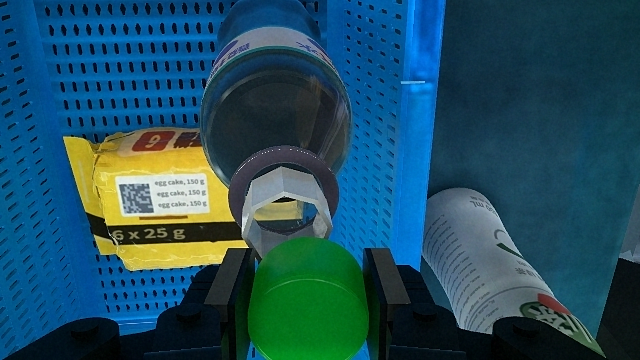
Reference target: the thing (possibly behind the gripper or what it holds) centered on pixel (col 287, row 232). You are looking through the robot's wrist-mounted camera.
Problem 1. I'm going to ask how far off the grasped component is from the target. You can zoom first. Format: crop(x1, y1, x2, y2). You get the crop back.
crop(190, 100, 450, 360)
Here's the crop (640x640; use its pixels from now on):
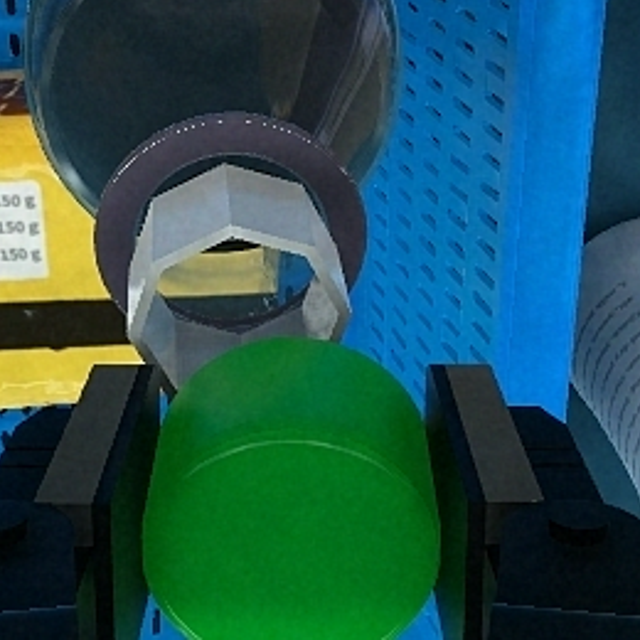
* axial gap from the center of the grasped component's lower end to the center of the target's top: 6.8 mm
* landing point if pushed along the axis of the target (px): x=288, y=422
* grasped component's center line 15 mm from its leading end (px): x=291, y=536
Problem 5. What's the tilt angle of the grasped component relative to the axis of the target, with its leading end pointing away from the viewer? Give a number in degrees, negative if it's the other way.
+5
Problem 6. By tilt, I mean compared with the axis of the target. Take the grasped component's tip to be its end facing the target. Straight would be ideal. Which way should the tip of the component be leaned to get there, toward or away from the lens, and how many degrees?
Toward the lens, 5°
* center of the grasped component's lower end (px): x=293, y=458
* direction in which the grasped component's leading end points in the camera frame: [-0.01, -0.36, 0.93]
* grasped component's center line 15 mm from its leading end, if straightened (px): x=305, y=546
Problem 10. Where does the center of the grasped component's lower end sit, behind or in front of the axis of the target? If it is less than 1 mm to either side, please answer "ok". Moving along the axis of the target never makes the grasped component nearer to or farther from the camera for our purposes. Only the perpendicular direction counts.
behind
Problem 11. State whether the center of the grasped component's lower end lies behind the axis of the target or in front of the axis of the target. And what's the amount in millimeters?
behind, 14.1 mm
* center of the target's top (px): x=240, y=325
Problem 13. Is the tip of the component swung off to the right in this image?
Yes.
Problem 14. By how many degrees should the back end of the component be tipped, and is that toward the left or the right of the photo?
5°, toward the right.
